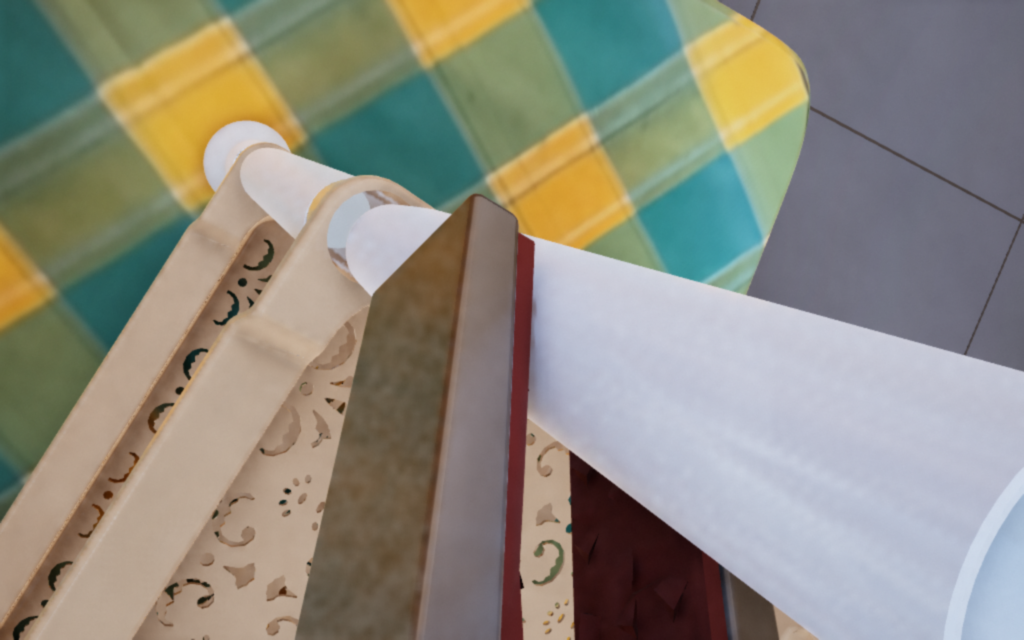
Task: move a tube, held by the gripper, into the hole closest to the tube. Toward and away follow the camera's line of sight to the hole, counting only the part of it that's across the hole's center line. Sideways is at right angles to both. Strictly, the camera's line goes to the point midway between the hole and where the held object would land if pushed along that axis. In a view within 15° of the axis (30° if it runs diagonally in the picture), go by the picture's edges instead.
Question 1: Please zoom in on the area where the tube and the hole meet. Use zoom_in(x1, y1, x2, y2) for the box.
zoom_in(290, 130, 490, 330)
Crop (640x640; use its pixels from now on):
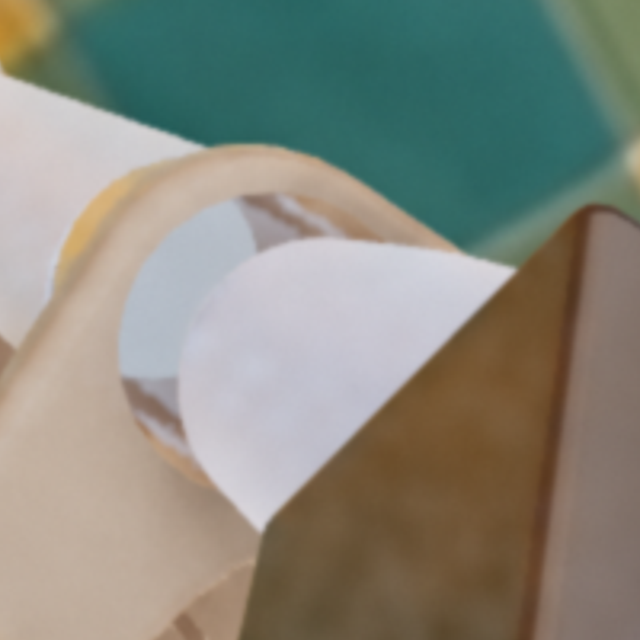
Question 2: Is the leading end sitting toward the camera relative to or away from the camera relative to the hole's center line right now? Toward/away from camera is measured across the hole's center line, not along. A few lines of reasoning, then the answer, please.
Leading end at [321, 383], hole at [272, 348]
Gap along the axis ≈ 4.4 mm
Pushed straight in, it lands at [299, 370]
Its miss has a component of 34.5 px away from the camera
Scale that way ≈ 18.33 px/mm
Offset = 34.5 / 18.33 = 1.9 mm
Final answer: Away
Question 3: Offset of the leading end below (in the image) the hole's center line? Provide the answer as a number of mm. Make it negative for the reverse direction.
0.3
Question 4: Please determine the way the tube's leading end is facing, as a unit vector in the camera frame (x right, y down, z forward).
[-0.39, -0.20, 0.90]
